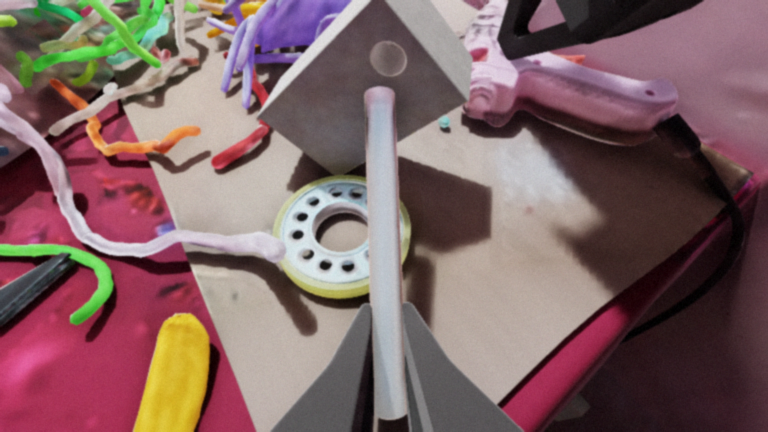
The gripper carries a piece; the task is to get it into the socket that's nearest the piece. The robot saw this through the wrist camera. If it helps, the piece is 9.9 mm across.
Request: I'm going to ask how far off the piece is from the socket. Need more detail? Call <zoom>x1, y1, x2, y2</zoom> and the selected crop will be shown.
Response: <zoom>240, 10, 480, 250</zoom>
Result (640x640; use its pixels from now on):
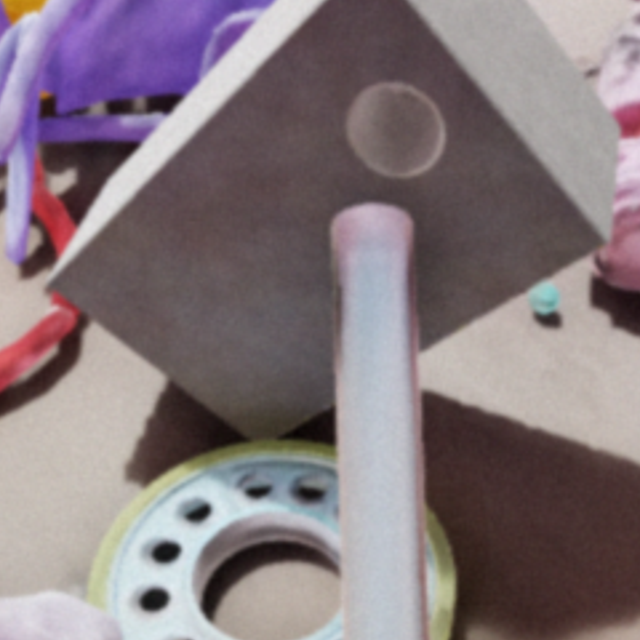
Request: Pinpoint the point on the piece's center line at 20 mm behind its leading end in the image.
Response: [377, 379]
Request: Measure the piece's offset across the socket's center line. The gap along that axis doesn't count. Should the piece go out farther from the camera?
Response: No
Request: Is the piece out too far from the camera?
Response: Yes
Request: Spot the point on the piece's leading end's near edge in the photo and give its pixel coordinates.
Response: [384, 204]
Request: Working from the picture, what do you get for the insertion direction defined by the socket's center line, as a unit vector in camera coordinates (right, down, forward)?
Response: [0.19, -0.80, 0.56]
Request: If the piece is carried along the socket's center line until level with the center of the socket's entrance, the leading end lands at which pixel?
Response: [393, 161]
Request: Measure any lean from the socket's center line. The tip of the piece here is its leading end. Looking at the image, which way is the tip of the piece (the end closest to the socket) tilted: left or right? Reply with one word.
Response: left
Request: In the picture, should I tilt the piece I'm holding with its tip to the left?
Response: No
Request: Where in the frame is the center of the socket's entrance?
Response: [395, 131]
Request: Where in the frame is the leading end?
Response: [372, 225]
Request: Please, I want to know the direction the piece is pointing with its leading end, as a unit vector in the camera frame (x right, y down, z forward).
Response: [-0.03, -0.99, 0.16]
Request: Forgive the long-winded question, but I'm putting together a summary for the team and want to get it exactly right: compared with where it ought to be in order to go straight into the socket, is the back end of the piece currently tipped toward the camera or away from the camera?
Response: Away
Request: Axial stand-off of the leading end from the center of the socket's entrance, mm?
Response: 13.7 mm
